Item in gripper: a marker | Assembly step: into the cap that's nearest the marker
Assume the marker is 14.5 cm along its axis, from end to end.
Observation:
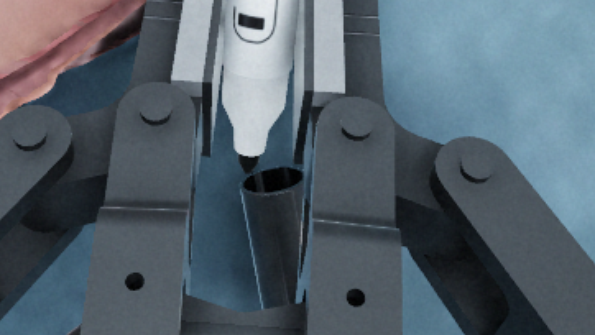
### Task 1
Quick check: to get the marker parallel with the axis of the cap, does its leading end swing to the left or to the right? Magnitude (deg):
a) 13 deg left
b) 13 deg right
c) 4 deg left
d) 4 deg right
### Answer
b
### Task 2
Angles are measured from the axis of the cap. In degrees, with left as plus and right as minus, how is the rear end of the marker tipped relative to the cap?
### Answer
-13°
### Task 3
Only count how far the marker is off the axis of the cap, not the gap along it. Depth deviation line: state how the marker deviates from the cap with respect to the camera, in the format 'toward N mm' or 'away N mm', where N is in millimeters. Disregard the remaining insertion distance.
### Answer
toward 1.6 mm
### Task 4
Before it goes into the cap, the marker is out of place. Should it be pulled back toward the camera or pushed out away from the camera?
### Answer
Pushed out
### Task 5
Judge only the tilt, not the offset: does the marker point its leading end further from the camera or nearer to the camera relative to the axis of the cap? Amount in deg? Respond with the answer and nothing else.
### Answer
14 deg further
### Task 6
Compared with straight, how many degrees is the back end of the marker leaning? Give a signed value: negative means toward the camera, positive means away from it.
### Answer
-14°
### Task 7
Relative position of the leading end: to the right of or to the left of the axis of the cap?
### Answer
left
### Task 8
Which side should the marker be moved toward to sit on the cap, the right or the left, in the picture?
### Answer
right
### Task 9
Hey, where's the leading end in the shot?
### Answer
(247, 171)
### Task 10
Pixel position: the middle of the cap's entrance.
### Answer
(273, 179)
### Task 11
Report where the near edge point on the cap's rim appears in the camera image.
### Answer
(275, 191)
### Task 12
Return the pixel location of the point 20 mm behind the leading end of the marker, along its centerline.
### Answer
(254, 89)
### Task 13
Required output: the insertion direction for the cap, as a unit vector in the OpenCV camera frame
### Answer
[0.17, 0.95, 0.25]
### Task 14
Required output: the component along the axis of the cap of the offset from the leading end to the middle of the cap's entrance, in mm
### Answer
3.5
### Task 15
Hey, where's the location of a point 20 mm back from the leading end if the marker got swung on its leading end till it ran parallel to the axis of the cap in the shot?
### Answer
(230, 82)
